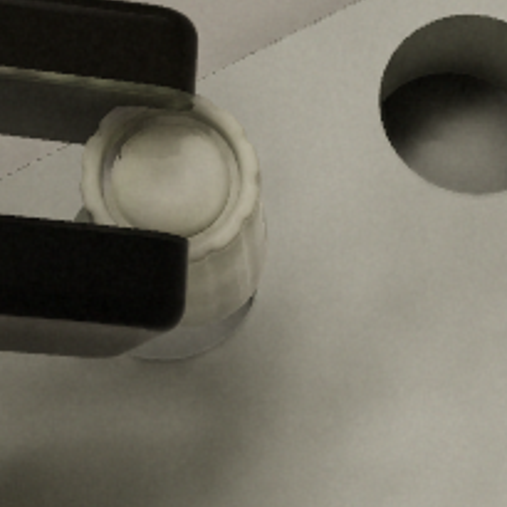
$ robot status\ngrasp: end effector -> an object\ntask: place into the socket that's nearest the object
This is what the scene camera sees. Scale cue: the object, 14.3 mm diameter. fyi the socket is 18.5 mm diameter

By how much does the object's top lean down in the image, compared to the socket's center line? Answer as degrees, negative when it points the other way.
5
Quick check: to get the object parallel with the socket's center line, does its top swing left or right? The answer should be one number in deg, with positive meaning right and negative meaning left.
3
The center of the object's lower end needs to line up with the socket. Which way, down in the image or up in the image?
Up
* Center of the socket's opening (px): (162, 264)
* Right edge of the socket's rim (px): (260, 267)
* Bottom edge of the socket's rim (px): (159, 359)
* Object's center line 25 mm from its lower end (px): (171, 184)
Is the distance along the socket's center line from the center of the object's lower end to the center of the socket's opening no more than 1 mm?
No
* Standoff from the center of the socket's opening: 21 mm
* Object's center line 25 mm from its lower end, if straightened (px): (191, 156)
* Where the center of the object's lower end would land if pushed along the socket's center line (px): (181, 306)
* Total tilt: 6°
